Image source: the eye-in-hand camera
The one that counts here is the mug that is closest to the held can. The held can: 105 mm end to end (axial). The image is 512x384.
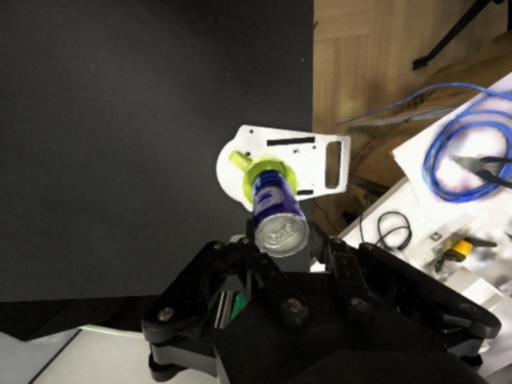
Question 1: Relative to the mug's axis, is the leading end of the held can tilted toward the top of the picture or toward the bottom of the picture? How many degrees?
Up, 12°
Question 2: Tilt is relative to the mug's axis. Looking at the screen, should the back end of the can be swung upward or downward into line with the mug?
upward
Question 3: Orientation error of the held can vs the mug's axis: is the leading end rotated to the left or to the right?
Left
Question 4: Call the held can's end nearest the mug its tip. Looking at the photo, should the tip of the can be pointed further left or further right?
It should be pointed further right.
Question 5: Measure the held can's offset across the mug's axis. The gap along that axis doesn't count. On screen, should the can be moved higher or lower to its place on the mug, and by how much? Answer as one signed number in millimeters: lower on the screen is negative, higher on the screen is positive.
-4.2 mm
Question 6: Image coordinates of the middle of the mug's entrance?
x=269, y=186
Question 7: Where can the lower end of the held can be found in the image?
x=269, y=186
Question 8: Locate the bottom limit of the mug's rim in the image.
x=269, y=211
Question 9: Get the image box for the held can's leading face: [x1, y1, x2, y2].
[251, 169, 287, 201]
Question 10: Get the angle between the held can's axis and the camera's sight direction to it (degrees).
27°
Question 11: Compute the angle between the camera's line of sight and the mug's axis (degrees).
15°
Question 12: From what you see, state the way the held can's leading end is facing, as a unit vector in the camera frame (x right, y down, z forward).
[-0.03, -0.47, 0.88]
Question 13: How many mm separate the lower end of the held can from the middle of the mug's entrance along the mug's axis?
Unclear from this far: probably 0 to 17 mm. A closer look would help.
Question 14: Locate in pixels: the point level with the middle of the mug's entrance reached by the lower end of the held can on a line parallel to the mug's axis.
x=269, y=184
